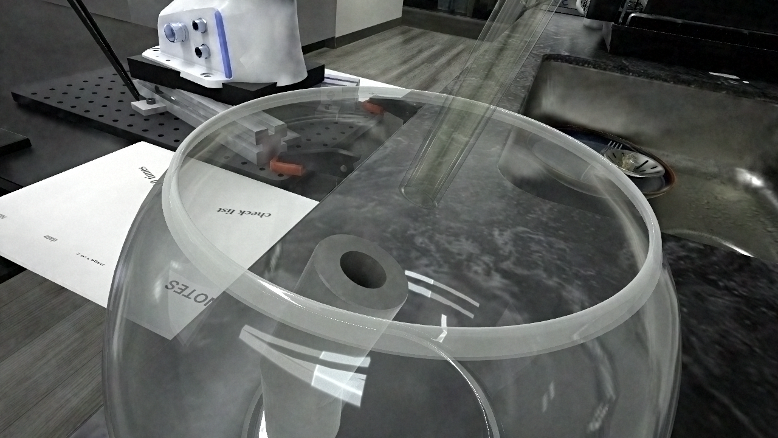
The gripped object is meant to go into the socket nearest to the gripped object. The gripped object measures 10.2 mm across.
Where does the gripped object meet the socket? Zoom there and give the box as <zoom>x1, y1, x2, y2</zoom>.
<zoom>250, 0, 570, 320</zoom>
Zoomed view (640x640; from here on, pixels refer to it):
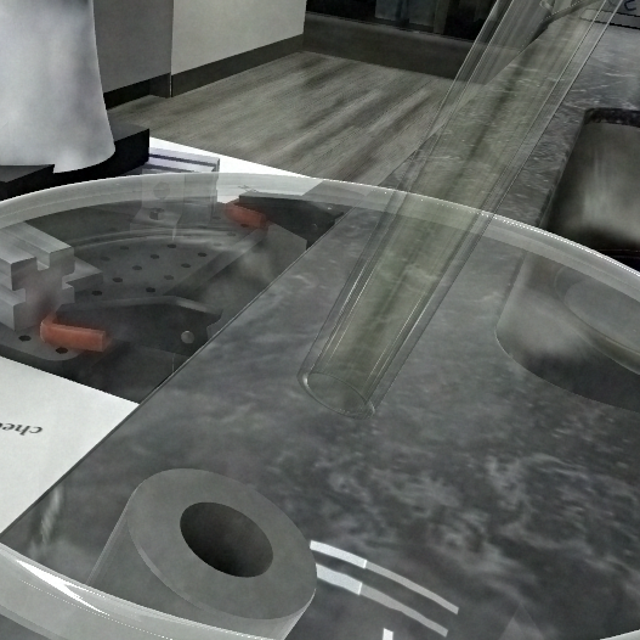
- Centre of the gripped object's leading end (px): (335, 393)
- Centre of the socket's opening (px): (227, 538)
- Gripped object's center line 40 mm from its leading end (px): (527, 55)
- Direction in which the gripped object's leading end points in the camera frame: [-0.43, 0.78, 0.46]
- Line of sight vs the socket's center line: 53.6 degrees
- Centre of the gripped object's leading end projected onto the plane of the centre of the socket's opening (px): (262, 509)
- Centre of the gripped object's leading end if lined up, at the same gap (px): (302, 415)
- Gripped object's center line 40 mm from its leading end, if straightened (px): (542, 64)
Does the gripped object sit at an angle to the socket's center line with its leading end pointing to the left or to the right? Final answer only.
Right
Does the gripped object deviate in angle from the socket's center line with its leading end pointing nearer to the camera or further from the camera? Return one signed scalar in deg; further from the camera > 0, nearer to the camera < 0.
-1.6
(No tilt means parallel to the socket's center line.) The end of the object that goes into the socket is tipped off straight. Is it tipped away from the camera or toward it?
toward
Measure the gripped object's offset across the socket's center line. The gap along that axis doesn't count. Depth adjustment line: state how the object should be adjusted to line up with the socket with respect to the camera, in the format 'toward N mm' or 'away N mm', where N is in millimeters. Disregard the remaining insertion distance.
toward 9.3 mm
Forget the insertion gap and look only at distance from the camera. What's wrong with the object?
Too far from the camera.
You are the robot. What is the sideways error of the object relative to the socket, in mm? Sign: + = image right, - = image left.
+1.8 mm
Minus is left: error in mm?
1.8 mm
